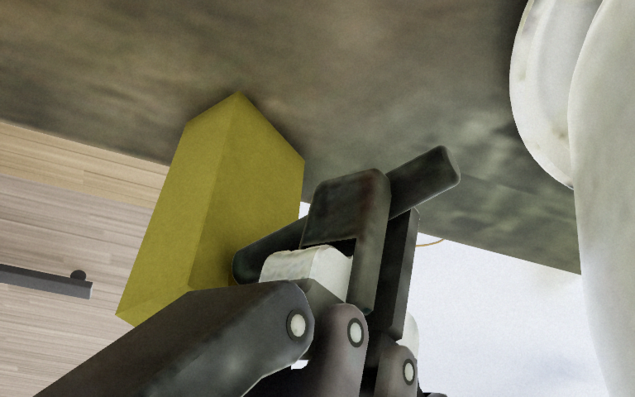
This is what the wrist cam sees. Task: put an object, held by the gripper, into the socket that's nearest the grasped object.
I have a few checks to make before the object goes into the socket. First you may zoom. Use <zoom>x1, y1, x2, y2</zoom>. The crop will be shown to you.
<zoom>180, 200, 320, 340</zoom>
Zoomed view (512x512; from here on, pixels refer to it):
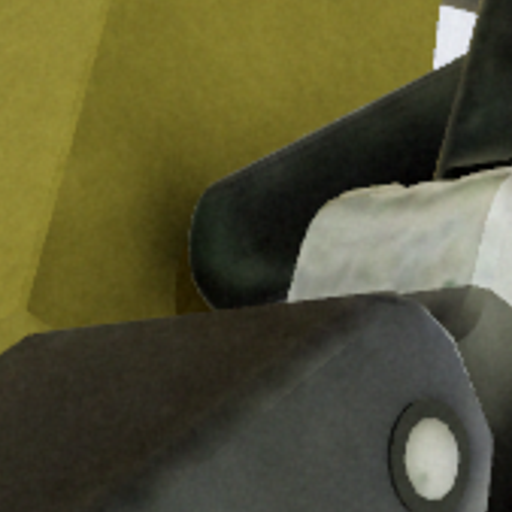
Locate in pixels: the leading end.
(219,258)
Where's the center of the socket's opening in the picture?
(229,306)
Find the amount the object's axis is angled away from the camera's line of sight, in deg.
54°
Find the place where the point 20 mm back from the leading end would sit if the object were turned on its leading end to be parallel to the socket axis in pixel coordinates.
(409,179)
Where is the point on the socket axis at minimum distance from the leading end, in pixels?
(239,302)
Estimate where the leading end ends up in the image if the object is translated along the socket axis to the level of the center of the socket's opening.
(210,262)
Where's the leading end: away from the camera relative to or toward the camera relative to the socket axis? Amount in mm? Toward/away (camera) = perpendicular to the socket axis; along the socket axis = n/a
0 mm
